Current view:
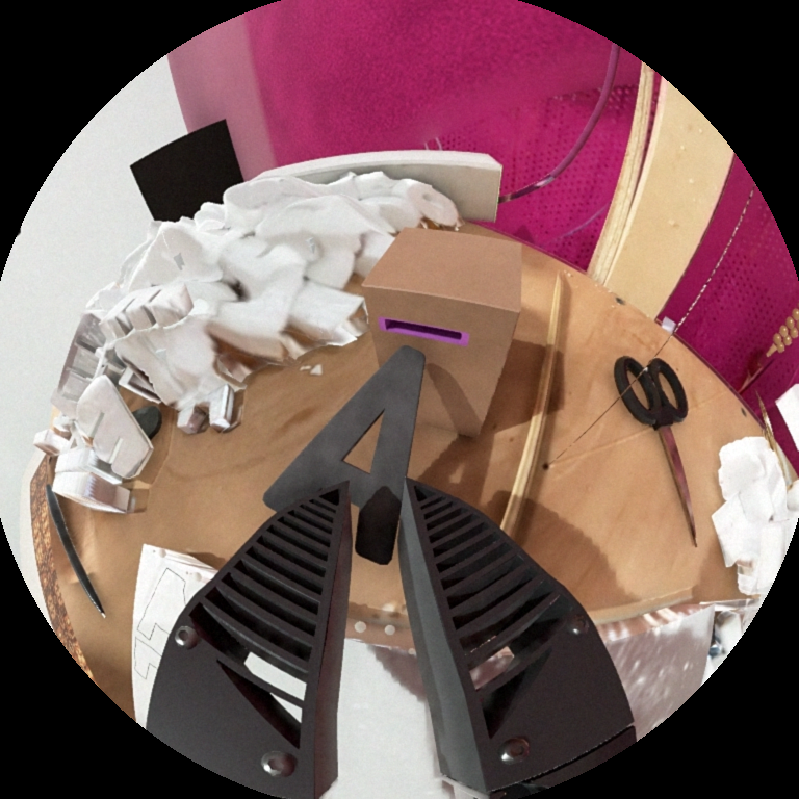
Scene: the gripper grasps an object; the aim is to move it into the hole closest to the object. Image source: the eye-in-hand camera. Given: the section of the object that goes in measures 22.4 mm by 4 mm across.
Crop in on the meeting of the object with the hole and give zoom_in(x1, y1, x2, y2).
zoom_in(270, 270, 550, 550)
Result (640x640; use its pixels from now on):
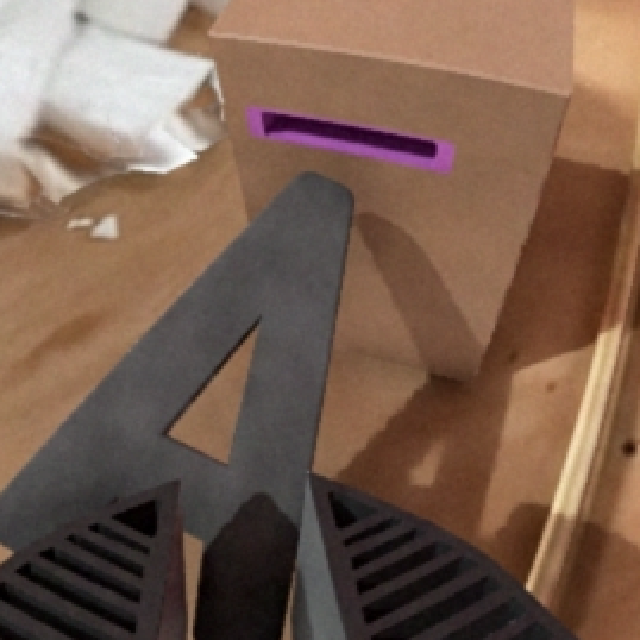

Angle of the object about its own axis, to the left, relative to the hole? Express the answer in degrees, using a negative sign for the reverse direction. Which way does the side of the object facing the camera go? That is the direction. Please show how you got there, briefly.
Across its leading end, its midline runs from (300, 170) to (357, 197)
Matched to the hole, that would run from (301, 174) to (357, 193)
So it's rolled about 15° to the right
Answer: -15

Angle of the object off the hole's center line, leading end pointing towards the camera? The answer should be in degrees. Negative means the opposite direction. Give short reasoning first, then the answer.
If it were straight, the object would be seen about 51° from end-on
It's seen about 65° from end-on
Its back end leans 65 - 51 = 14° further from the camera, so its leading end points nearer to the camera
Answer: 14

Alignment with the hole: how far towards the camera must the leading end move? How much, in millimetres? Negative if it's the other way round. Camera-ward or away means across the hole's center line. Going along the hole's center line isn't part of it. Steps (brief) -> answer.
Leading end at (329, 183), hole at (347, 138)
Gap along the axis ≈ 4.3 mm
Pushed straight in, it lands at (338, 160)
Its miss has a component of 24.1 px further from the camera
Scale that way ≈ 5.11 px/mm
Offset = 24.1 / 5.11 = 4.7 mm
Answer: 4.7

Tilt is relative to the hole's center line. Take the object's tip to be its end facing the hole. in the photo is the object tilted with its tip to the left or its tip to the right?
right

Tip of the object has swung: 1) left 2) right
2

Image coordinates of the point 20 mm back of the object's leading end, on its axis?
(260, 319)

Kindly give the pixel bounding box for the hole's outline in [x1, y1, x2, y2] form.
[260, 110, 437, 168]

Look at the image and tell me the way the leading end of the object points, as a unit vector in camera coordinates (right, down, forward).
[0.43, -0.87, 0.26]
